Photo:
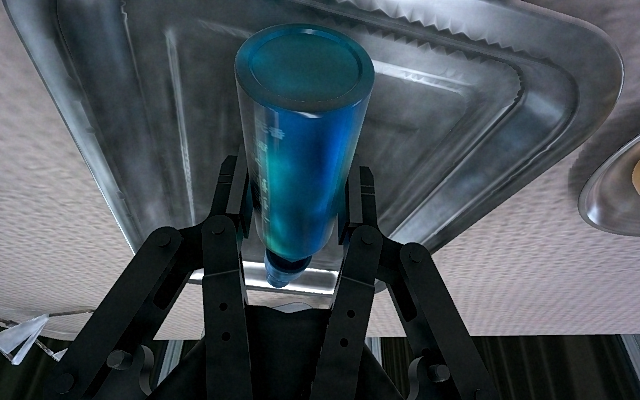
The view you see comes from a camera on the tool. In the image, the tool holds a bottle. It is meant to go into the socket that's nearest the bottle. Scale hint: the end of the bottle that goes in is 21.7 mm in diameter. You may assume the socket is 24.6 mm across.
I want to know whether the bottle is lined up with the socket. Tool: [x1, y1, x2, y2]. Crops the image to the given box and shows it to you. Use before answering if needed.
[220, 160, 370, 310]
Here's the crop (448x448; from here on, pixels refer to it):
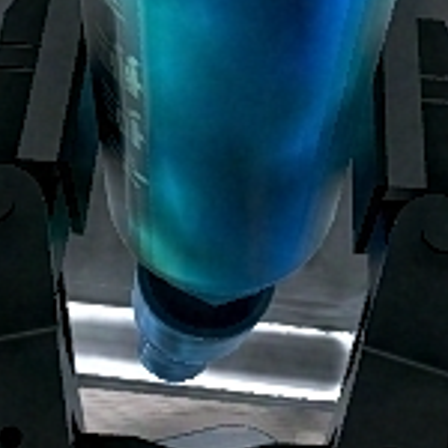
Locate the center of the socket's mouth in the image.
(207, 271)
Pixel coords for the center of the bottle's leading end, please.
(219, 249)
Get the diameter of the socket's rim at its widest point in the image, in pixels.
121
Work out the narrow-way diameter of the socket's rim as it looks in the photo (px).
111
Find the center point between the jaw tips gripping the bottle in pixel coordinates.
(235, 28)
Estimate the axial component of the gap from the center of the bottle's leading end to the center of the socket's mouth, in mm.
12
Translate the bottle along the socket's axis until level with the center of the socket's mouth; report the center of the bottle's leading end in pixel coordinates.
(208, 273)
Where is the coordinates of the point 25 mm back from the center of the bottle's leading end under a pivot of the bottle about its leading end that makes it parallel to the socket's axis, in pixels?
(245, 191)
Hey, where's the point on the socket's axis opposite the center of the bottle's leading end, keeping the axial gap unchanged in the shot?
(218, 248)
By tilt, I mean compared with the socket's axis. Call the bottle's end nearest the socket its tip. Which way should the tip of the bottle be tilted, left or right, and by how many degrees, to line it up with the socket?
Left, 8 degrees
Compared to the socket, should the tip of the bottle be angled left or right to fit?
Left.
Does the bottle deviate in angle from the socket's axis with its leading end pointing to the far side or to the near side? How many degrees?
3° to the far side
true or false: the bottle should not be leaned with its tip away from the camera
true
